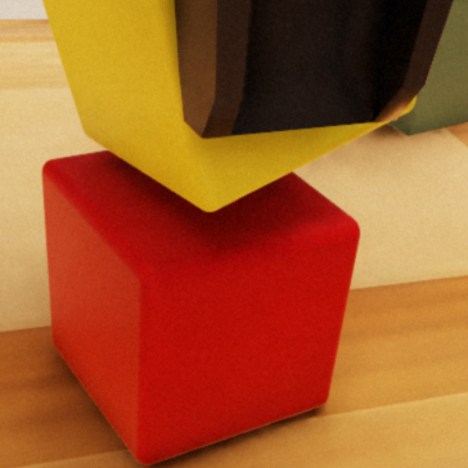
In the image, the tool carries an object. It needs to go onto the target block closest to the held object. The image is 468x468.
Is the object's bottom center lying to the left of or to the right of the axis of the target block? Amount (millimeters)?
4.8 mm right
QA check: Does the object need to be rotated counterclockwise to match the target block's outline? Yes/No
No
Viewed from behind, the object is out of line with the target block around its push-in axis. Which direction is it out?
Counterclockwise
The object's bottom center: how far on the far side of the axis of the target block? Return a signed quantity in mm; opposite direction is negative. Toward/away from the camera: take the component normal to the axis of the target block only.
+3.8
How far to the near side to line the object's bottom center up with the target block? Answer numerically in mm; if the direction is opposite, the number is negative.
+3.8
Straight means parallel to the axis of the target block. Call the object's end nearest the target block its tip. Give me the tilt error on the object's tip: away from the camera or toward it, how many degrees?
Away from the camera, 2.5°
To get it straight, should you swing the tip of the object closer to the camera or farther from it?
closer
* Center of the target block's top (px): (198, 188)
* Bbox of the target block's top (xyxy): [37, 123, 367, 274]
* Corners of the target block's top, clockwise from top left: (37, 156), (238, 123), (367, 221), (145, 274)
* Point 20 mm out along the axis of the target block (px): (209, 17)
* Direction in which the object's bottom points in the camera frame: [0.17, 0.73, 0.67]
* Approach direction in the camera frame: [-0.09, 0.76, 0.64]
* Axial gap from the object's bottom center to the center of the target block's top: 6.7 mm
